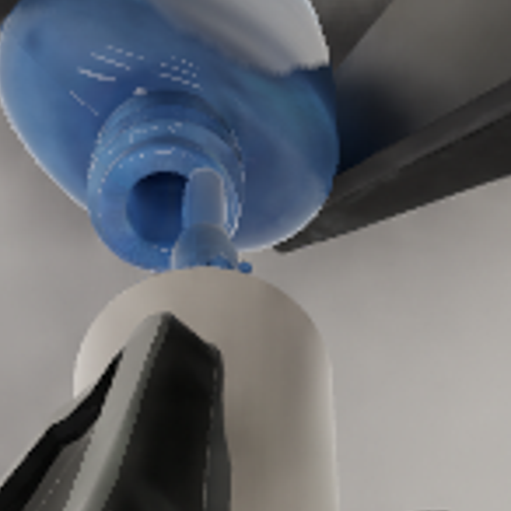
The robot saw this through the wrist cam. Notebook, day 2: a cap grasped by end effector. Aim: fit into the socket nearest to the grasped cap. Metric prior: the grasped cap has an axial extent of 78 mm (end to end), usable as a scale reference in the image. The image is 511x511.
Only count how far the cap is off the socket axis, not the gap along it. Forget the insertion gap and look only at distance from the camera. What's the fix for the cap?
Move it away from the camera.

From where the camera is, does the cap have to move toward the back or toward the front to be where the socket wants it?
back

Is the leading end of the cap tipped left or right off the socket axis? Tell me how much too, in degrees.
0°

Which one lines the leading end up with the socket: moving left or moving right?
left
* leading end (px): (205, 176)
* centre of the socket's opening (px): (165, 209)
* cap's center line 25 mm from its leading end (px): (204, 318)
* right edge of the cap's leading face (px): (222, 176)
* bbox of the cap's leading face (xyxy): [187, 159, 222, 192]
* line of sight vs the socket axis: 24°
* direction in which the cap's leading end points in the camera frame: [0.02, -0.54, 0.84]
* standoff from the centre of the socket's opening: 1.7 mm
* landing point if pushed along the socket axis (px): (205, 167)
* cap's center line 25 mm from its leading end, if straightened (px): (203, 319)
